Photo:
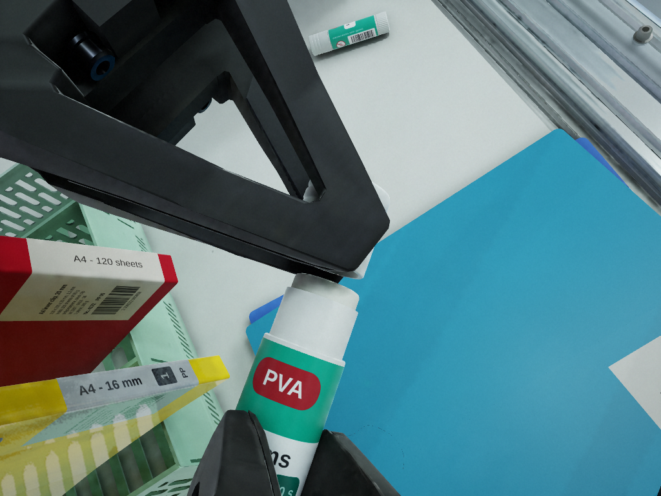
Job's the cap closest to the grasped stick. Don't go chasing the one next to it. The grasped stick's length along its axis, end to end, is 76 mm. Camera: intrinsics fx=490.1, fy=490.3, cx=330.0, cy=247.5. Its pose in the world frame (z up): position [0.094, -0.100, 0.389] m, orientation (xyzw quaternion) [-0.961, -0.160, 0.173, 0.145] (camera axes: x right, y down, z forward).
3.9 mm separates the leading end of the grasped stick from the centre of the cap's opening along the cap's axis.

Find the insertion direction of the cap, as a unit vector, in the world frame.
[0.00, 1.00, 0.04]

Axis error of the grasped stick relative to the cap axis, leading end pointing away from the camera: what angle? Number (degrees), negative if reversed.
0.2

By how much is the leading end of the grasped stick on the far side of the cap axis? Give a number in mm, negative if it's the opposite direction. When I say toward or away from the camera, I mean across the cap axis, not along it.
0.5

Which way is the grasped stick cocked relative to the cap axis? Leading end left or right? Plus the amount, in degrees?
0.4° left

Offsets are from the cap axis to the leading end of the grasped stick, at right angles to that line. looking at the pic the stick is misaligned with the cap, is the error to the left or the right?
to the right

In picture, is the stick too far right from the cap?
Yes
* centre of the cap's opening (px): [322, 263]
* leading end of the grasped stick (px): [328, 283]
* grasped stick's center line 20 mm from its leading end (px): [297, 367]
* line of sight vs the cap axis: 81.4°
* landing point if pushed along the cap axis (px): [334, 268]
